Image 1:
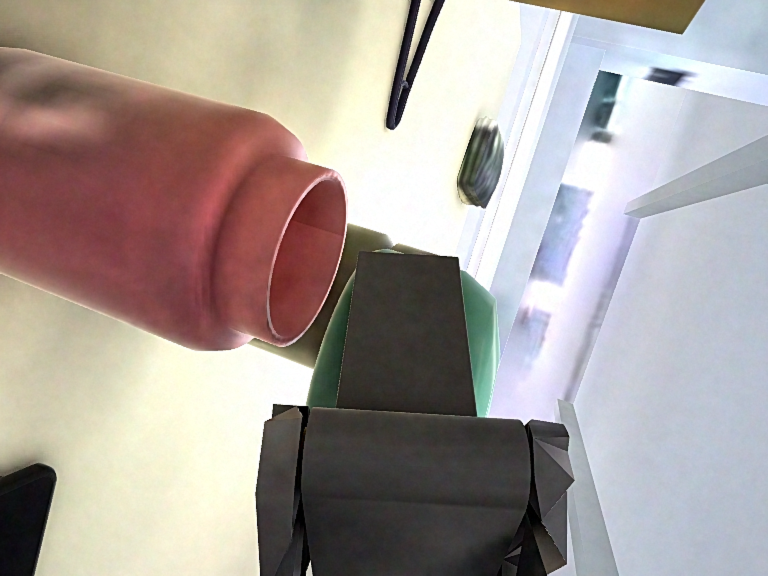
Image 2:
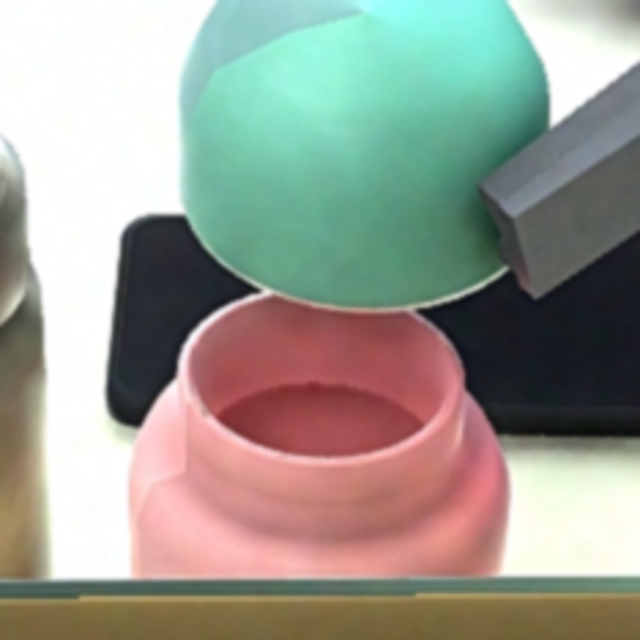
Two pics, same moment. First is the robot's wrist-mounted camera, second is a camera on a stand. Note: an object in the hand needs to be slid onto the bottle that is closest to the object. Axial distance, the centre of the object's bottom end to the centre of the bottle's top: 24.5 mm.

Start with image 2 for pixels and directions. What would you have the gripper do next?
Swing the object's rear end 4° to the far side, pivoting on its leading end. Shift the object 7 mm left and 26 mm to the near side. Then push it straight on.
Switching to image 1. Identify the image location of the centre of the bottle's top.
(310, 260)
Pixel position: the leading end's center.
(351, 369)
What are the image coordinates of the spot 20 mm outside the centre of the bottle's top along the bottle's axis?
(369, 280)
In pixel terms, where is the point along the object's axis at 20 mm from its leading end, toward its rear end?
(417, 389)
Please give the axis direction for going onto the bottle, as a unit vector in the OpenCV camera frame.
[-0.92, -0.31, 0.23]
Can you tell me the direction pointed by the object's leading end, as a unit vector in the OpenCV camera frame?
[-0.94, -0.24, 0.23]
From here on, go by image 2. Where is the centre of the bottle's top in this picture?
(320, 374)
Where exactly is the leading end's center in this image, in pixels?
(362, 190)
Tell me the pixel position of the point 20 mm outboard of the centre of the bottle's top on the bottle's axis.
(321, 288)
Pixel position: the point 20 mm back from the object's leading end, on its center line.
(363, 105)
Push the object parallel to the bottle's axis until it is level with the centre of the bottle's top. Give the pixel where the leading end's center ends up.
(359, 295)
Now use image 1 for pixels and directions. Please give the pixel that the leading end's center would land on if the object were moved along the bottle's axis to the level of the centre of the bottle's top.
(278, 341)
